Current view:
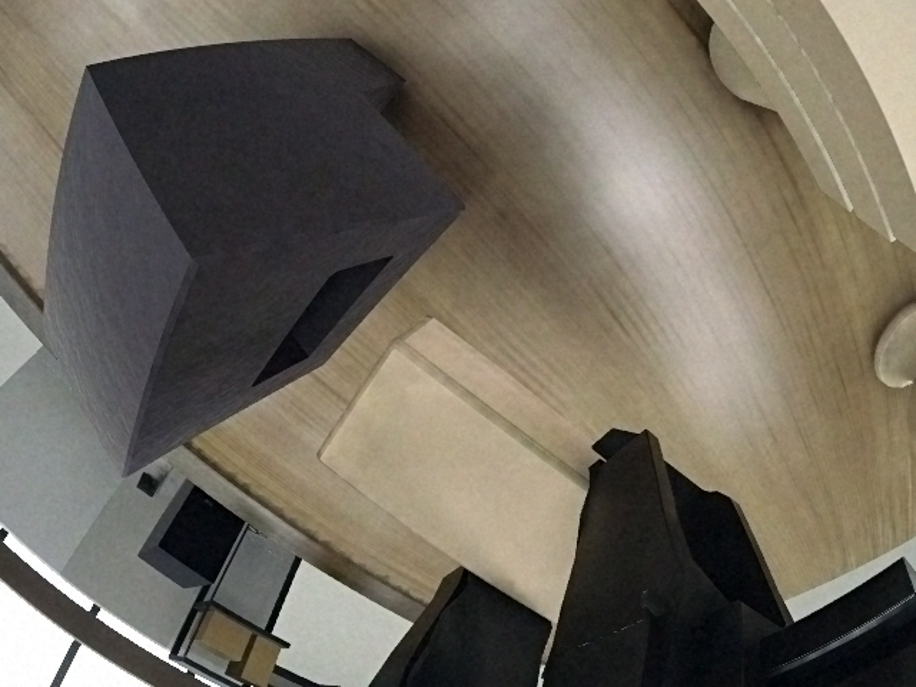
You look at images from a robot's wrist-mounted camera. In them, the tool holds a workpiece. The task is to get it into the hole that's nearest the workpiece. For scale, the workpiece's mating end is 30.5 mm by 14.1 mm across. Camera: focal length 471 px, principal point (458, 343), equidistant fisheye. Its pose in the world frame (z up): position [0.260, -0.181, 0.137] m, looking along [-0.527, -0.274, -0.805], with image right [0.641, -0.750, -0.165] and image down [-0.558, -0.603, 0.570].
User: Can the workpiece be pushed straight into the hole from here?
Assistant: No. Tilt the workpiece's rear end 12° left, pivoting on its leading end. Twist it 5° counterclockwise, as seen from its rear end. Move the workpiece 2.7 mm away from the camera. Then slide it straight in.
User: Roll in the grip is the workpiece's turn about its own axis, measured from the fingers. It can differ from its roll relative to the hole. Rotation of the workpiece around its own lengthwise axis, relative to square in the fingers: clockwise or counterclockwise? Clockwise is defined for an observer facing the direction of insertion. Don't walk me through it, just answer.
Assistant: Clockwise
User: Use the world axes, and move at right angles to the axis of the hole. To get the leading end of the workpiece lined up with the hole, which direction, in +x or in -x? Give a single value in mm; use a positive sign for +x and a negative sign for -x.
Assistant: -1.7
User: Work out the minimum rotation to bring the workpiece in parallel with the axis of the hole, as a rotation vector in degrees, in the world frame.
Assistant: [-7, -4, -10]
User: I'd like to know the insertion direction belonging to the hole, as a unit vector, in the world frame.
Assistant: [0.00, 0.93, -0.36]
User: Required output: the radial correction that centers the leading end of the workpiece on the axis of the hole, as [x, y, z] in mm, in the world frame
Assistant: [-1.7, -0.8, -2.0]
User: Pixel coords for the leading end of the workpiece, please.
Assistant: (364, 385)
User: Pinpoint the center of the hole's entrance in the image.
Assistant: (317, 323)
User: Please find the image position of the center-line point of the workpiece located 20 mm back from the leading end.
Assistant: (457, 457)
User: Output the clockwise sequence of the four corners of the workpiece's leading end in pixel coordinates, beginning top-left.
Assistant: (387, 335), (423, 307), (348, 420), (311, 458)
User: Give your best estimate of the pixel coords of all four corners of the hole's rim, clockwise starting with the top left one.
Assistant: (332, 272), (396, 253), (308, 357), (249, 388)
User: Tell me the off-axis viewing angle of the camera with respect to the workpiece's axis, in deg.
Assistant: 83°
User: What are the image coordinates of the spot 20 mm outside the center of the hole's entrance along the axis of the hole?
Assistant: (387, 411)
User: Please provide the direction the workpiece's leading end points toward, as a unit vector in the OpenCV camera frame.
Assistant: [-0.79, -0.61, 0.02]
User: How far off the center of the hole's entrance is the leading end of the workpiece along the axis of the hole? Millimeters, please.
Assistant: 14.2 mm
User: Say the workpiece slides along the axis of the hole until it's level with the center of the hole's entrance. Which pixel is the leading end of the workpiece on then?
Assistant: (313, 321)
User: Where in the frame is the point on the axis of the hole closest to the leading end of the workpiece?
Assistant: (366, 385)
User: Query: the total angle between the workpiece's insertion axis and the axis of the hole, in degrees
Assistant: 13°
